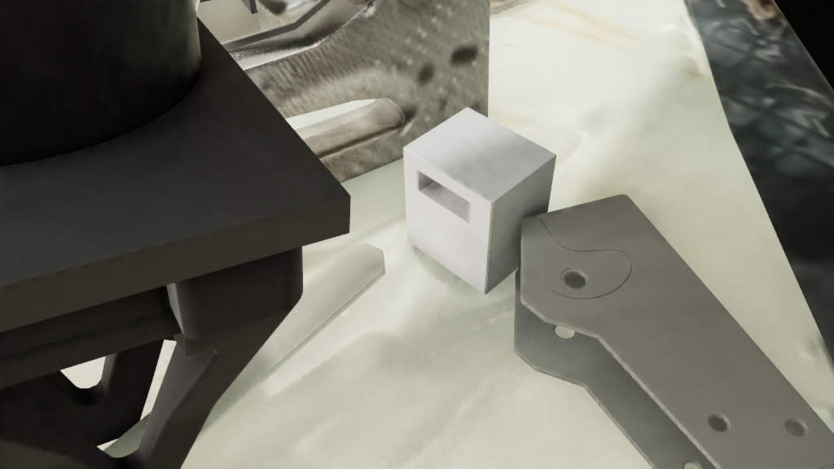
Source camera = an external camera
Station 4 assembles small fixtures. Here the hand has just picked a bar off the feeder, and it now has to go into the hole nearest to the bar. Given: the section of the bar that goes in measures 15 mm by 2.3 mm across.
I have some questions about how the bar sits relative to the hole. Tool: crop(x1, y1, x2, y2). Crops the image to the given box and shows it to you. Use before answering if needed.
crop(230, 100, 560, 430)
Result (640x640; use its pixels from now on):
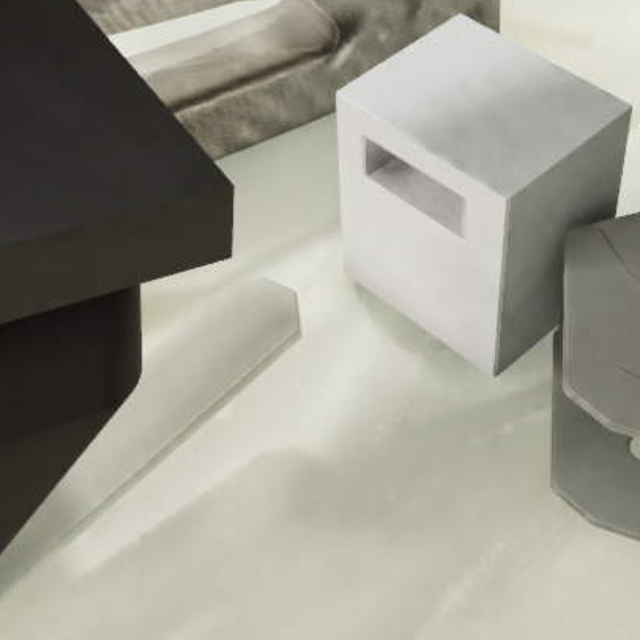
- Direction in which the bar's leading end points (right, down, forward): [0.70, -0.61, 0.38]
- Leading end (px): (287, 288)

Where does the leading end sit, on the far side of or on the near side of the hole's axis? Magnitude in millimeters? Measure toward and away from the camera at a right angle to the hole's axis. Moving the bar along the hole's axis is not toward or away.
2.6 mm to the far side
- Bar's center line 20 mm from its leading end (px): (185, 376)

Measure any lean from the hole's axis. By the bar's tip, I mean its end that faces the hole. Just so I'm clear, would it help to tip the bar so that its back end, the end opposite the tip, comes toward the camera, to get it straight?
Yes
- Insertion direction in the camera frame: [0.71, -0.51, 0.49]
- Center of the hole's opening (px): (412, 186)

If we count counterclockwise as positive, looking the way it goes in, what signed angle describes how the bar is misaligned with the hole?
4°

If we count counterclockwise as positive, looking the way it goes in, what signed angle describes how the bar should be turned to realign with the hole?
-4°

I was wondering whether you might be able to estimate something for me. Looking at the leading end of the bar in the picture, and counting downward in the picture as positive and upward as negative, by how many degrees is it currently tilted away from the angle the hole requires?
-5°

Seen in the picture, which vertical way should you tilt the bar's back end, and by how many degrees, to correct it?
Up, 5°
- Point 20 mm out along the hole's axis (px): (319, 252)
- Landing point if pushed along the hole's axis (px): (411, 200)
